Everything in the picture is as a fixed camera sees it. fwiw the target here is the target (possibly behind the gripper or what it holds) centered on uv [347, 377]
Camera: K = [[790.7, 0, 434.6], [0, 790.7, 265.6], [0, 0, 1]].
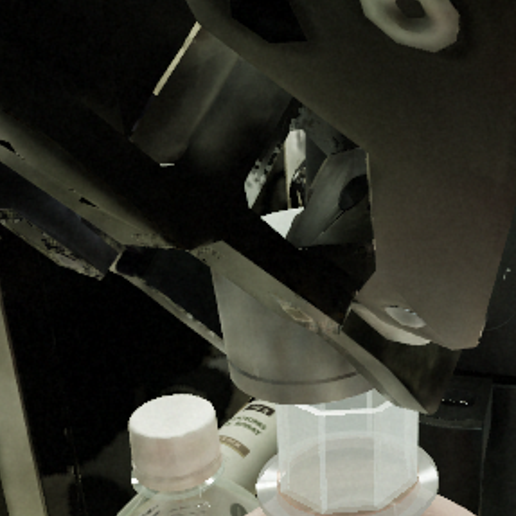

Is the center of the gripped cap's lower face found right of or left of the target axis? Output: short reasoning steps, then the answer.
Bottom at (322, 357), target at (347, 377)
Gap along the axis ≈ 4.1 mm
Pushed straight on, it lands at (323, 377)
Its miss has a component of 24.3 px left
Scale that way ≈ 5.63 px/mm
Offset = 24.3 / 5.63 = 4.3 mm
So: Left

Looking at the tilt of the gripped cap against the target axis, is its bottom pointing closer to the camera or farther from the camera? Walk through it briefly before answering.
If it were straight, the gripped cap would be seen about 63° from end-on
It's seen about 60° from end-on
Its rear end leans 63 - 60 = 3° closer to the camera, so its bottom points farther from the camera
So: Farther

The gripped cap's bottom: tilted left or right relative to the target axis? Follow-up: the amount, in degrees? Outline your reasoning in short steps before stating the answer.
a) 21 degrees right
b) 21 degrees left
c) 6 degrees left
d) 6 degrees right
Bottom at (322, 357)
10 mm back along its center line: (313, 307)
If it were straight, that would be at (319, 305)
The difference has a component of 5.9 px left
At about 5.87 px/mm, that's 5.9 / 5.87 = 1.0 mm
Its rear end leans asin(1.0 / 10) = 6° that way, so its bottom points right
So: d
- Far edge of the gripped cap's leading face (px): (321, 315)
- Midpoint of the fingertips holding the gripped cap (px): (355, 337)
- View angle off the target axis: 61 degrees
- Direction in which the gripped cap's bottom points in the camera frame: [0.08, 0.91, 0.42]
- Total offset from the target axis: 4.3 mm
